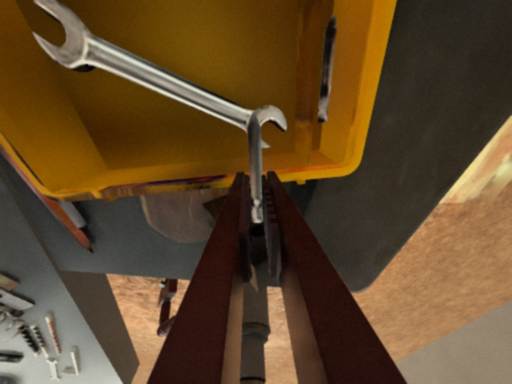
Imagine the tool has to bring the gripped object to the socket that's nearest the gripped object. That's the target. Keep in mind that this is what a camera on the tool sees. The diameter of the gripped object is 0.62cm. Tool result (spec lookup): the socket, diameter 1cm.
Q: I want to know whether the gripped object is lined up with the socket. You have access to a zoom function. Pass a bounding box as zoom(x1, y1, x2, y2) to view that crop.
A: zoom(200, 140, 310, 250)
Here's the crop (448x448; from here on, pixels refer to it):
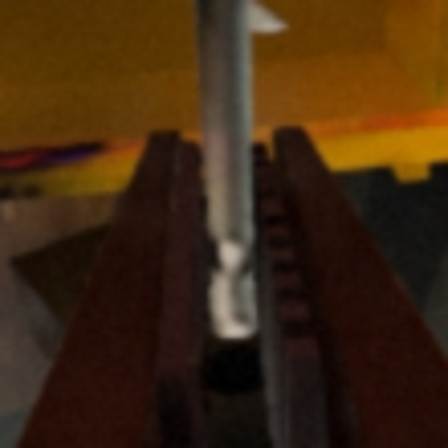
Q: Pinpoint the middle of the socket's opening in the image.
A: (234, 370)
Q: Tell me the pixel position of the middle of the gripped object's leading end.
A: (234, 329)
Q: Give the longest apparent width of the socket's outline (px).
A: 72
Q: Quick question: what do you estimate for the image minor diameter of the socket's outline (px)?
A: 48
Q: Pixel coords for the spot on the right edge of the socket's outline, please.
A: (270, 365)
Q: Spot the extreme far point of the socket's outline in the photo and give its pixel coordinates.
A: (231, 346)
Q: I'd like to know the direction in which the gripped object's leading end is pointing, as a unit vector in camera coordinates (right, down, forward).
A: [0.04, 0.96, 0.27]
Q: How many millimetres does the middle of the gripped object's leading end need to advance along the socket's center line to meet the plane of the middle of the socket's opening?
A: 7 mm
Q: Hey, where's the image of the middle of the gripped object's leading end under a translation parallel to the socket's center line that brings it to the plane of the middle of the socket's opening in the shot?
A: (239, 370)
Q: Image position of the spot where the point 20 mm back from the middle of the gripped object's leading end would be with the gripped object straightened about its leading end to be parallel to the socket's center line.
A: (219, 194)
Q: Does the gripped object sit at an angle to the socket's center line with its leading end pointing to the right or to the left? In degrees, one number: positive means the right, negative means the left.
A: -4
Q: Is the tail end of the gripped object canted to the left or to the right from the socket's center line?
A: Right
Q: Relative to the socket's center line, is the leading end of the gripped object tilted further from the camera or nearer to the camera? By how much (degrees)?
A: 11° nearer
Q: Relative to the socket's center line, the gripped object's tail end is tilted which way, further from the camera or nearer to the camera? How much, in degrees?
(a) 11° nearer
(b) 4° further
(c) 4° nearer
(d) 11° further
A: d
